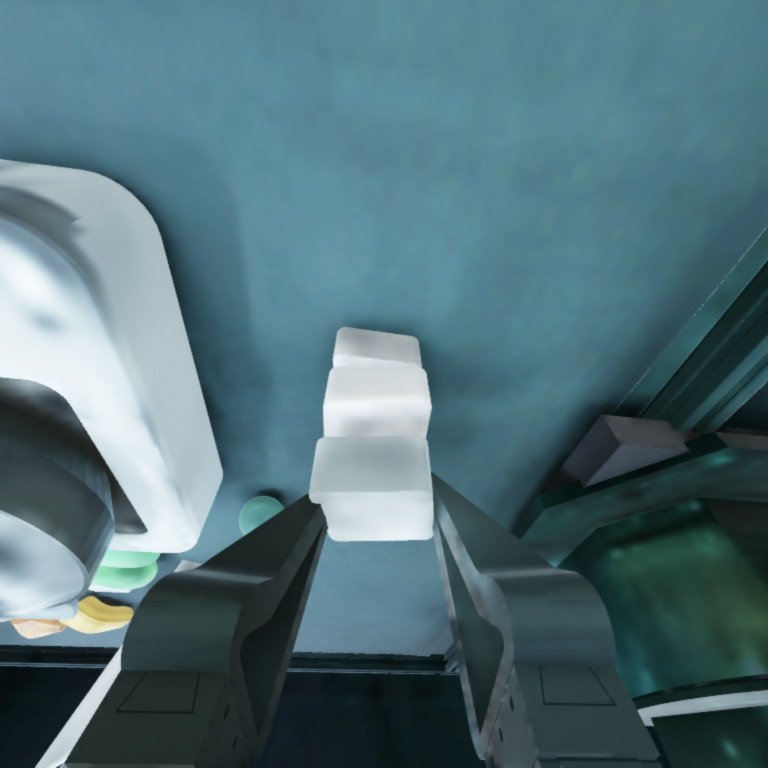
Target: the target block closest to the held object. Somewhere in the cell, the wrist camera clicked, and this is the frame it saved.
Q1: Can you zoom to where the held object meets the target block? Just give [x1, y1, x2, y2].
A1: [250, 370, 470, 590]
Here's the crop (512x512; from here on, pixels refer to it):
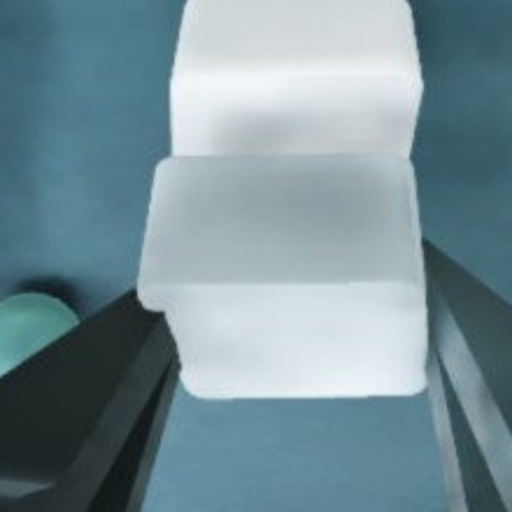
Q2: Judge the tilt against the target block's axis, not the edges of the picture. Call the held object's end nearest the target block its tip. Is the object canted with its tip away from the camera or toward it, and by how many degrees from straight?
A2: Tip toward the camera, 6°
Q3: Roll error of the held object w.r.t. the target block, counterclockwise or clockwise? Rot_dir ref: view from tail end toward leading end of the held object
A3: counterclockwise
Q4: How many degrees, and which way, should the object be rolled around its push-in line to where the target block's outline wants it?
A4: 6° clockwise.
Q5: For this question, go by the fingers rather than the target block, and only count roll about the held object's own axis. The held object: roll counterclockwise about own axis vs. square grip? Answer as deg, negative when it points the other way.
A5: 6
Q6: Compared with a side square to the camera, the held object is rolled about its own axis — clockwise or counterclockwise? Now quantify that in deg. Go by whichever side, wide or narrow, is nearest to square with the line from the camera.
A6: counterclockwise, 6°
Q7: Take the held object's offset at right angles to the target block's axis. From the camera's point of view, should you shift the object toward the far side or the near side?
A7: The near side
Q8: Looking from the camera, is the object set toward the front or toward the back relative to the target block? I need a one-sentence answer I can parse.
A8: It is set toward the back.
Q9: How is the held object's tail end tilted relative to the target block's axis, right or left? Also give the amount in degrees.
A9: left, 1°
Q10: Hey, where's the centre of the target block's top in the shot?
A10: [288, 162]
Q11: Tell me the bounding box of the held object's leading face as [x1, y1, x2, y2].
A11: [151, 141, 418, 281]
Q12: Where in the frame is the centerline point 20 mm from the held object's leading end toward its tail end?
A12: [294, 337]
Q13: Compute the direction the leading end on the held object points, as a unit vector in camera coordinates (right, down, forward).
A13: [0.01, -0.72, 0.69]
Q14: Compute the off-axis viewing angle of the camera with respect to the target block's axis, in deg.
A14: 49°
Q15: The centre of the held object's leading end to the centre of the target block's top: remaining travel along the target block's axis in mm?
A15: 7.9 mm
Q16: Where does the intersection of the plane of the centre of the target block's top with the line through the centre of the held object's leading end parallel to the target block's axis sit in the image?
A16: [297, 182]
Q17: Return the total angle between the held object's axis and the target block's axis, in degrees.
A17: 6°
